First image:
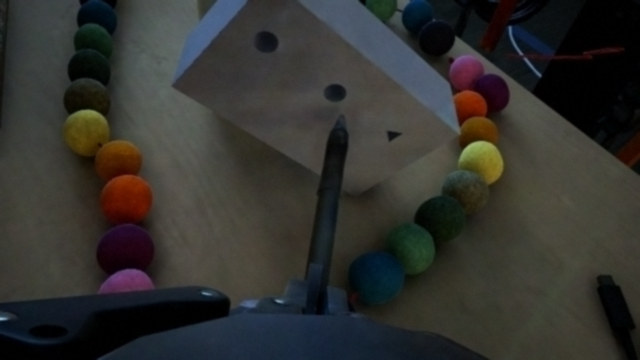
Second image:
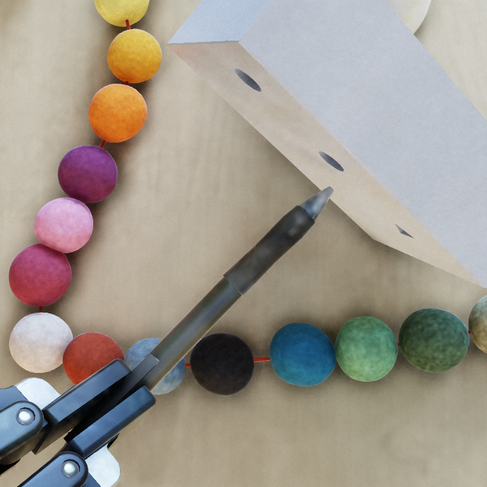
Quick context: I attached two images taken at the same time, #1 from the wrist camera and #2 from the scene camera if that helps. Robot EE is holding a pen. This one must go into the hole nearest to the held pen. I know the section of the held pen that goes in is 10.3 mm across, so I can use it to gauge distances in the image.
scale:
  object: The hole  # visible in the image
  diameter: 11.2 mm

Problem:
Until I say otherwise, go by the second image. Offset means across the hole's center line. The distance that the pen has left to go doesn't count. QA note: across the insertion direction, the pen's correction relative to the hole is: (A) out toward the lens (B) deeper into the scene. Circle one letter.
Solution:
A
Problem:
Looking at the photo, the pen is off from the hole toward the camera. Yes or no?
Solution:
No
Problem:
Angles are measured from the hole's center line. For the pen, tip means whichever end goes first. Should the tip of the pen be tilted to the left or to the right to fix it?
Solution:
The tip should be tilted to the left.
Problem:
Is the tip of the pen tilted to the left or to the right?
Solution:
The tip is tilted to the right.
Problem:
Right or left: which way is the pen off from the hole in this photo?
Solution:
It's off to the right.
